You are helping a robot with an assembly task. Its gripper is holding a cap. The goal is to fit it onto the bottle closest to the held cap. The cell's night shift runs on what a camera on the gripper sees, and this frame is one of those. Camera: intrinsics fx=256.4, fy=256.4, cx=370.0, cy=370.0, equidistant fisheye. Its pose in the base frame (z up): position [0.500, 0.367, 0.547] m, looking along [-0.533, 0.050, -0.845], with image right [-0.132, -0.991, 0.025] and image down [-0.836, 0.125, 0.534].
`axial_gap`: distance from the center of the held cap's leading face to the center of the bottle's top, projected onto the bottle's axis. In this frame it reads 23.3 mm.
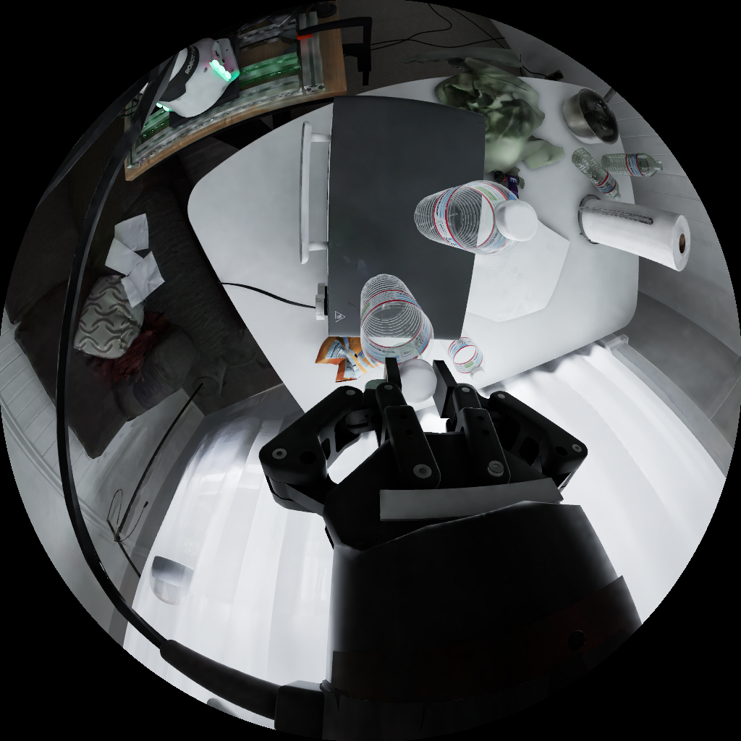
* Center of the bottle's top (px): (403, 360)
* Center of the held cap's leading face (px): (414, 377)
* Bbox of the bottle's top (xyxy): [384, 343, 422, 376]
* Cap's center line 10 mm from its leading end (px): (416, 385)
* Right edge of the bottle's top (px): (422, 355)
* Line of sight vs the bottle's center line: 31.3°
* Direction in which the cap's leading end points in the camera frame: [0.00, -0.47, 0.88]
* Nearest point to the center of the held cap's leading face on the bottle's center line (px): (408, 378)
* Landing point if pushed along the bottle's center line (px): (408, 359)
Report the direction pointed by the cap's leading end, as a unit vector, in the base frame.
[-0.08, -0.02, -1.00]
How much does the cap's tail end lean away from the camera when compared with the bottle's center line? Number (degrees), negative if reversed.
-4.5
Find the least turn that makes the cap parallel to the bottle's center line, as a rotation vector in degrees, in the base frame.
[1, -4, 0]
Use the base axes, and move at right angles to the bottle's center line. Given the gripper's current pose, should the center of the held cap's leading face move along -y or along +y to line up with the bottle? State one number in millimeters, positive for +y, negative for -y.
3.8
